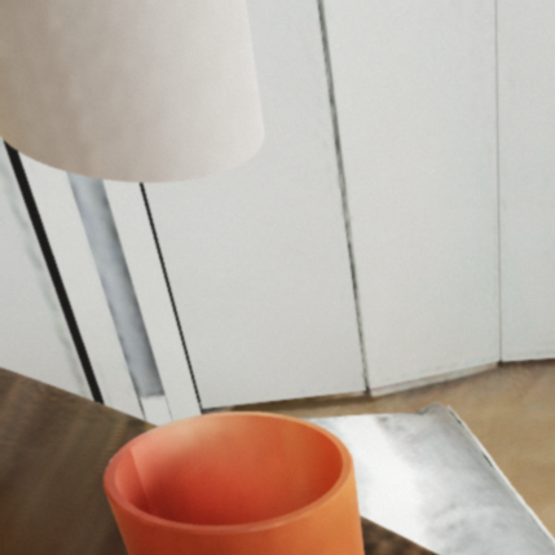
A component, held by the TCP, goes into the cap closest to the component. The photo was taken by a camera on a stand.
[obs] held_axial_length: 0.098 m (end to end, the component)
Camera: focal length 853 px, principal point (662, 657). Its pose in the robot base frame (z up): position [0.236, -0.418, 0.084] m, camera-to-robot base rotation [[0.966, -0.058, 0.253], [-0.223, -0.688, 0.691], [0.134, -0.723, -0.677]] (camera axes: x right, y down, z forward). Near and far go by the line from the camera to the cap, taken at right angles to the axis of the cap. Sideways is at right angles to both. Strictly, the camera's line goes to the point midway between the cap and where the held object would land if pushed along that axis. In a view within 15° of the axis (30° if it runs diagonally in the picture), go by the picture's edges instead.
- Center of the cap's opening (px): (233, 465)
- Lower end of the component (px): (134, 121)
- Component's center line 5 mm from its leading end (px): (119, 63)
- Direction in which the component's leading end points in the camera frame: [-0.21, 0.58, 0.78]
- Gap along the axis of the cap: 32.1 mm
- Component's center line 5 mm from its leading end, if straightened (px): (119, 60)
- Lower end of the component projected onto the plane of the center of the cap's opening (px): (208, 418)
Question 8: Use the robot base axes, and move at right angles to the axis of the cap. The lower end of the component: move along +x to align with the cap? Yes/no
Yes
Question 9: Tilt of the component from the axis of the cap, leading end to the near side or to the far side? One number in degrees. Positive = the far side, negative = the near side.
+11
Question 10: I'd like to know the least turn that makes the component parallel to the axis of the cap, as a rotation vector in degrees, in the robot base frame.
[-11, -2, 0]
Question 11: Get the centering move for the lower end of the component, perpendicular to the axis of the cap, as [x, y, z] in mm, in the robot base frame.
[4.1, -10.9, 0.0]
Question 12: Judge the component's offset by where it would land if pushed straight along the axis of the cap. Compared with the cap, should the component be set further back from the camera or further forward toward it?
Further forward
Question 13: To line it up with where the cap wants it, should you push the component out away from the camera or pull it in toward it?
Pull in
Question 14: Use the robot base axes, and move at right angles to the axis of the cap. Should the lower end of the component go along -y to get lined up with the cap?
Yes
